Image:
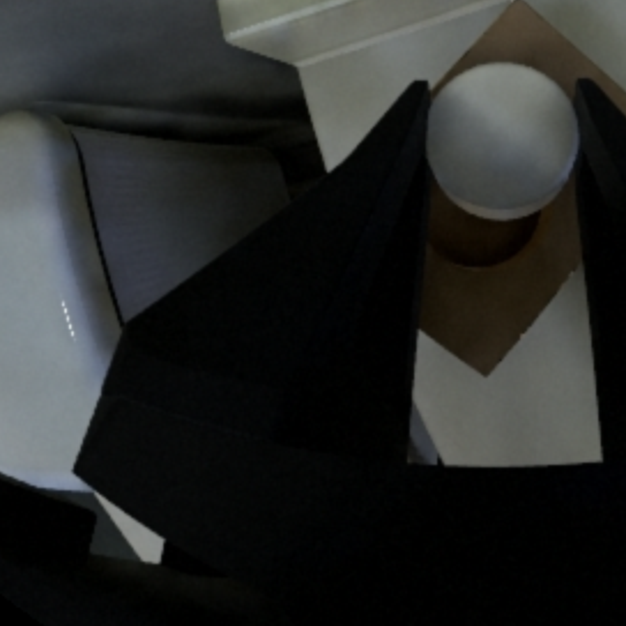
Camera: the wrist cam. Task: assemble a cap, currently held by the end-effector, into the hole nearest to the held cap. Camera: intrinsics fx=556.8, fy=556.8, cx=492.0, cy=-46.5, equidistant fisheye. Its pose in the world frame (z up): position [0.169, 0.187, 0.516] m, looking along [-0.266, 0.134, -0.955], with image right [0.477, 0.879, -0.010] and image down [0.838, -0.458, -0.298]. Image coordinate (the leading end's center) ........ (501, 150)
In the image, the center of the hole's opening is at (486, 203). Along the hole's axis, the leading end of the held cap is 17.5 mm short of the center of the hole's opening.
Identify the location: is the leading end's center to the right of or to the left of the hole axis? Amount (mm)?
Left, 1 mm
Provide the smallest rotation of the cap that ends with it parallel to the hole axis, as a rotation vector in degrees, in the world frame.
[-9, 15, -5]
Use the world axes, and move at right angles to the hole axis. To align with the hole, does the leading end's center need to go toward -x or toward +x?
+x
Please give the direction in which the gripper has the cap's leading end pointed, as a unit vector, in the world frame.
[0.27, -0.13, -0.95]
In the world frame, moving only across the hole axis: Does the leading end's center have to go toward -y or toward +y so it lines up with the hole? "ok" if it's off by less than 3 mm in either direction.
-y
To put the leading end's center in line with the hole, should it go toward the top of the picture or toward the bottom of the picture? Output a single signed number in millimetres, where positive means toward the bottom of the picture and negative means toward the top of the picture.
11
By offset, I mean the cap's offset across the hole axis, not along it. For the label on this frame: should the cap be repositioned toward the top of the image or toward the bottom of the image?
Bottom
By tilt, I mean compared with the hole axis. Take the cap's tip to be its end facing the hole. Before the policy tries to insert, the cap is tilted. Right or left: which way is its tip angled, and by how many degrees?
Right, 15.4 degrees
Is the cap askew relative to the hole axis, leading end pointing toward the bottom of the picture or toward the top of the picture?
Down
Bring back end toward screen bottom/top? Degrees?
Toward screen bottom, 9.0°
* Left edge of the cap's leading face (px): (430, 153)
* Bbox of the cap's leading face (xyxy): [431, 85, 572, 219]
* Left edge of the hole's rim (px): (415, 201)
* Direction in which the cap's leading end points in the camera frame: [0.02, 0.57, 0.82]
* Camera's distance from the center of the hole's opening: 13.9 cm
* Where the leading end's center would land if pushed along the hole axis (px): (482, 157)
